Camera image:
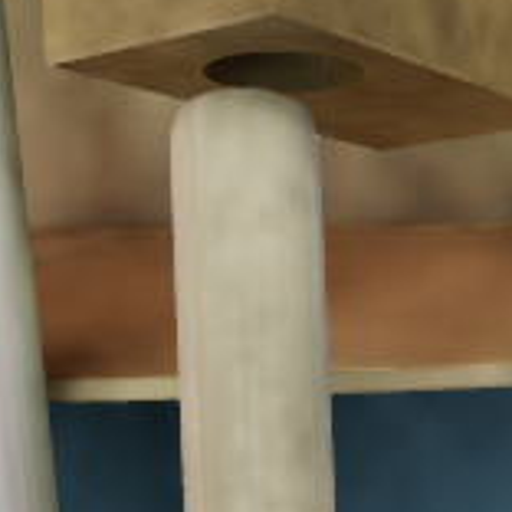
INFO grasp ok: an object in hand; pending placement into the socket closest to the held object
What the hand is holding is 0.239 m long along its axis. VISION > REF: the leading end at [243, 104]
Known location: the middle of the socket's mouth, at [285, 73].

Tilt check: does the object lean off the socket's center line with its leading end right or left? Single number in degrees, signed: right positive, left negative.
0
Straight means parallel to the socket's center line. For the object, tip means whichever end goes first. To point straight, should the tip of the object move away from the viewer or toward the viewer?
toward
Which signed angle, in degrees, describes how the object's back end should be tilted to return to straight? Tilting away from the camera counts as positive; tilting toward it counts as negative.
+11°
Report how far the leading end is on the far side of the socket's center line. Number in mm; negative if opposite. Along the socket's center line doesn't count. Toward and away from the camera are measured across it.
-0.3
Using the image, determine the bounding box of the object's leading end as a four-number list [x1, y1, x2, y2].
[177, 76, 308, 129]
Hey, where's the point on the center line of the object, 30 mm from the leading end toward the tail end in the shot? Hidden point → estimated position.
[252, 379]
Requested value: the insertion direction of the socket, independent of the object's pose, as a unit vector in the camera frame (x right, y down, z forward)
[-0.02, -1.00, -0.03]
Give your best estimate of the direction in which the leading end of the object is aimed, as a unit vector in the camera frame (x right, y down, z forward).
[-0.05, -0.99, 0.16]
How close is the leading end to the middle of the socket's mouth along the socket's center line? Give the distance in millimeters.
3.4 mm
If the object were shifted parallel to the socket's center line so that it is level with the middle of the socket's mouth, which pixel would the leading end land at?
[242, 72]
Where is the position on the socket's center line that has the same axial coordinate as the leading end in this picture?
[286, 105]
